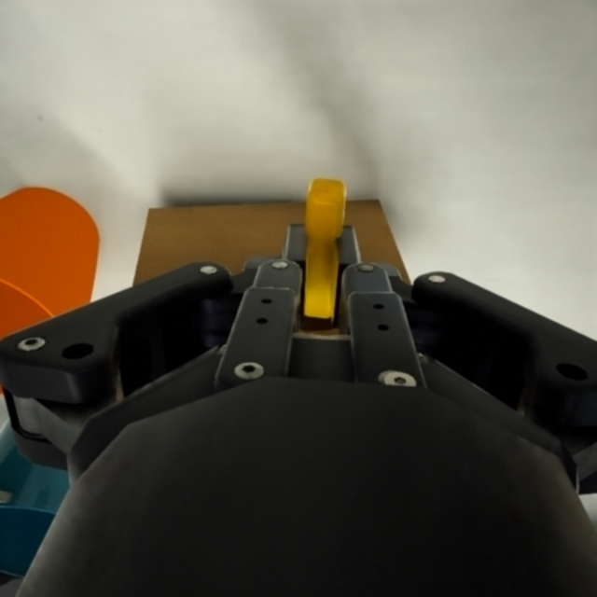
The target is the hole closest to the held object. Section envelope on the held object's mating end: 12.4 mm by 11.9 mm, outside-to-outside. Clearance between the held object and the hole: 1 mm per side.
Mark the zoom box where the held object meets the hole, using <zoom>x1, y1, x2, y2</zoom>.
<zoom>240, 210, 390, 360</zoom>
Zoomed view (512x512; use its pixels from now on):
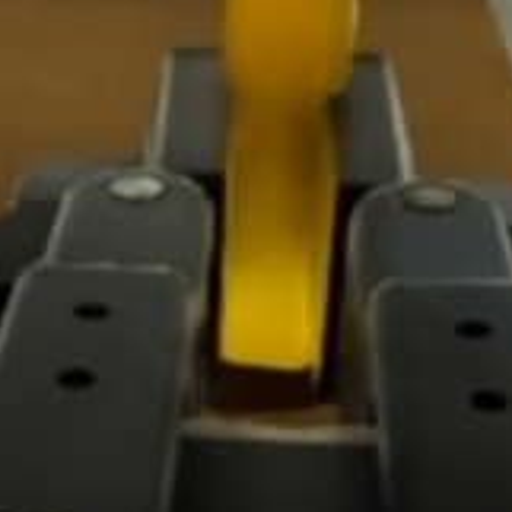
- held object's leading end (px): (268, 340)
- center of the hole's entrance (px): (262, 367)
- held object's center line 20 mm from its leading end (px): (277, 200)
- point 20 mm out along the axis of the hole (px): (268, 226)
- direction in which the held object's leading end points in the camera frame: [-0.02, 0.73, 0.68]
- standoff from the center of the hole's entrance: 0.2 cm
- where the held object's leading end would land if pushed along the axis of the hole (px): (267, 350)

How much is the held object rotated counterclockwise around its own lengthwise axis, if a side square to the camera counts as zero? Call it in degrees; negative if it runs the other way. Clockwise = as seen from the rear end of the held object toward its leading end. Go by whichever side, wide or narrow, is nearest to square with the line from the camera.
-3

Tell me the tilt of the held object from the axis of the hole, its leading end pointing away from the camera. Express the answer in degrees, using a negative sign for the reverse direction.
1

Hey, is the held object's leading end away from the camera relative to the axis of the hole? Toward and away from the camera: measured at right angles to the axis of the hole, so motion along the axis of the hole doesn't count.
yes

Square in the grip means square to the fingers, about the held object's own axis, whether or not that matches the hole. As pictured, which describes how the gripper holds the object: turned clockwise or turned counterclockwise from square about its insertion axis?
It's held turned clockwise from square.

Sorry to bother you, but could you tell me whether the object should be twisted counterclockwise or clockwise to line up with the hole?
Counterclockwise

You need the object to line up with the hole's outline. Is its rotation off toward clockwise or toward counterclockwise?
It's off toward clockwise.
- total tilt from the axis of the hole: 2 degrees
